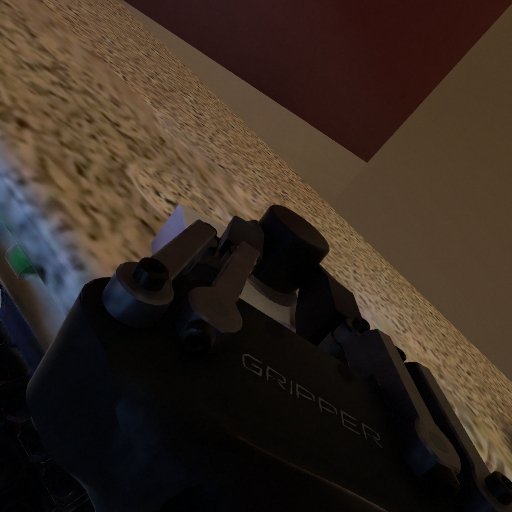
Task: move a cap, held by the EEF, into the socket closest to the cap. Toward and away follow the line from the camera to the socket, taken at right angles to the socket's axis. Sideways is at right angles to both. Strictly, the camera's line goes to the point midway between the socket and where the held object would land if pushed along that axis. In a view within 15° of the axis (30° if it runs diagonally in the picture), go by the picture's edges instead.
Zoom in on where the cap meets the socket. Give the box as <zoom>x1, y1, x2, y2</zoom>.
<zoom>190, 190, 340, 340</zoom>
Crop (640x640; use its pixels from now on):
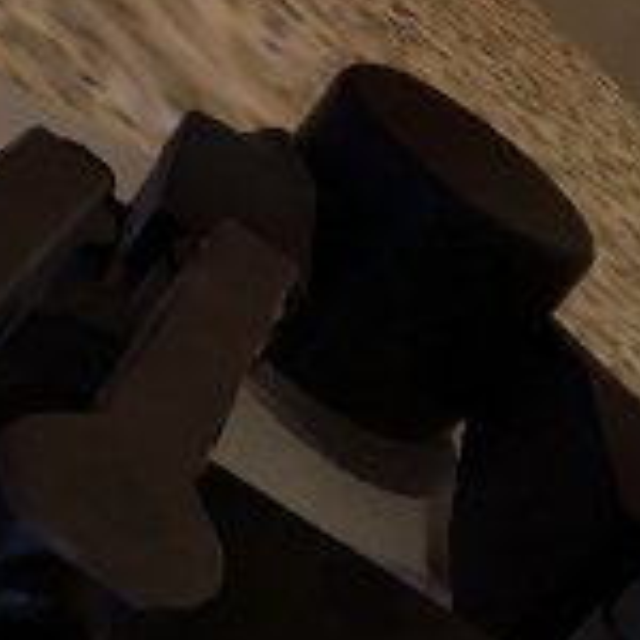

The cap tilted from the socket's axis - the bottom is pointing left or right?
right

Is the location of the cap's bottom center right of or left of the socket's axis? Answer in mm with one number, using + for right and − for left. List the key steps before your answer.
Bottom at [333, 336], socket at [326, 367]
Gap along the axis ≈ 3.8 mm
Pushed straight in, it lands at [309, 362]
Its miss has a component of 15.8 px left
Scale that way ≈ 9.7 px/mm
Offset = 15.8 / 9.7 = 1.6 mm
Final answer: -1.6

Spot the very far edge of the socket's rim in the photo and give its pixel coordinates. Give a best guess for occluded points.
[366, 322]

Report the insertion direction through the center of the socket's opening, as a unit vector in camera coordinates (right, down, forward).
[-0.61, 0.70, 0.36]

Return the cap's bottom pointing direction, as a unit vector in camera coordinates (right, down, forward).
[-0.56, 0.74, 0.37]
